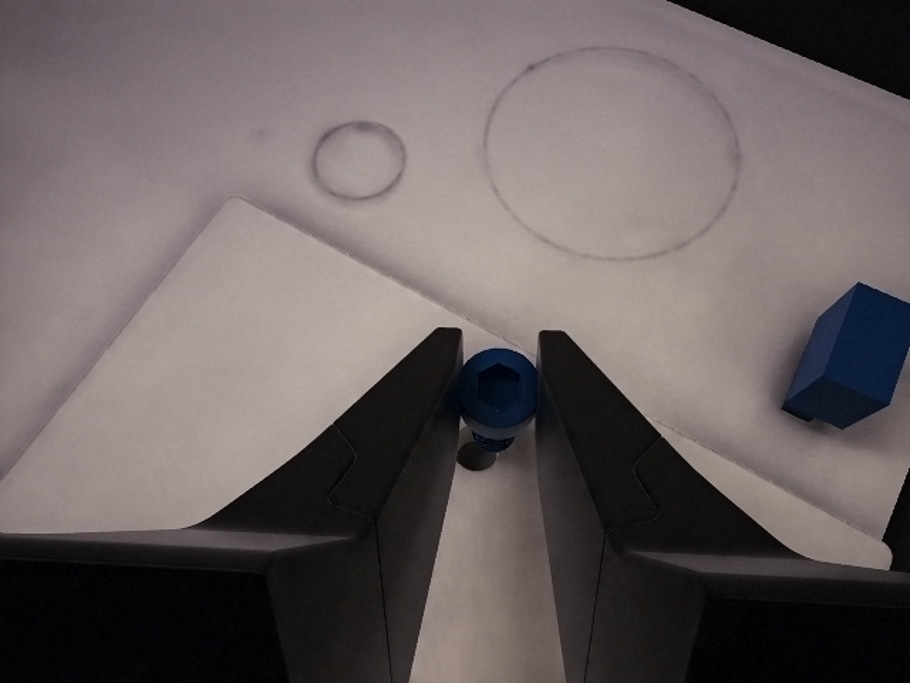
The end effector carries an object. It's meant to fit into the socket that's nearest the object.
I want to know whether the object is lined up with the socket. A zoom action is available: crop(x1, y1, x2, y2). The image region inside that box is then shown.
crop(420, 360, 570, 510)
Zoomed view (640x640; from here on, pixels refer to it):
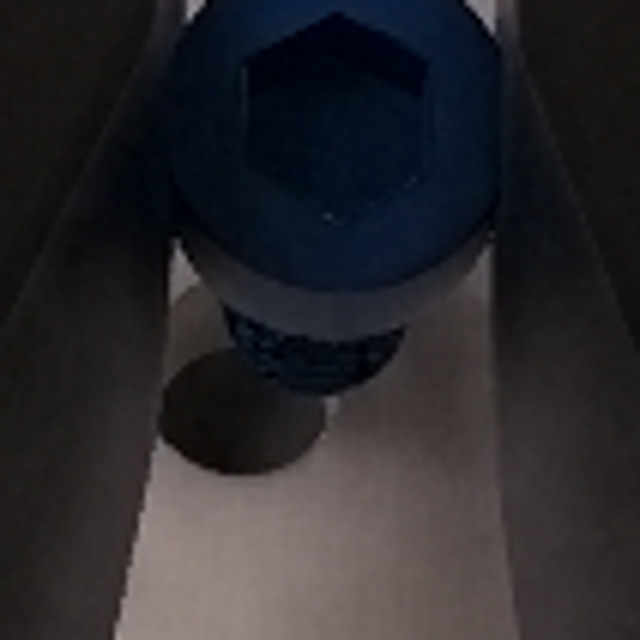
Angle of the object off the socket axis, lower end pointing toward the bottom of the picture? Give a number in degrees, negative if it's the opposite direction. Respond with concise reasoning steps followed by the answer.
Lower end at (315, 303)
20 mm back along its center line: (330, 175)
If it were straight, that would be at (329, 172)
The difference has a component of 2.6 px toward the bottom of the picture
At about 25.62 px/mm, that's 2.6 / 25.62 = 0.1 mm
Its upper end leans asin(0.1 / 20) = 0° that way
Answer: 0
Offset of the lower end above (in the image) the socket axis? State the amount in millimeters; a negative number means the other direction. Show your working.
Lower end at (315, 303), socket at (241, 373)
Gap along the axis ≈ 5.2 mm
Pushed straight in, it lands at (312, 331)
Its miss has a component of 41.0 px toward the top of the picture
Scale that way ≈ 21.86 px/mm
Offset = 41.0 / 21.86 = 1.9 mm
Answer: 1.9
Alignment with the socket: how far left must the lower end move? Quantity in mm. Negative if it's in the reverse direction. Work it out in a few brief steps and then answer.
Lower end at (315, 303), socket at (241, 373)
Gap along the axis ≈ 5.2 mm
Pushed straight in, it lands at (312, 331)
Its miss has a component of 71.5 px right
Scale that way ≈ 22.05 px/mm
Offset = 71.5 / 22.05 = 3.2 mm
Answer: 3.2
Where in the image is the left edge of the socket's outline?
(141, 373)
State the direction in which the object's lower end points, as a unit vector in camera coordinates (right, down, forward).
[0.02, 0.35, 0.93]
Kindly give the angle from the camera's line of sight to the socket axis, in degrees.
13°
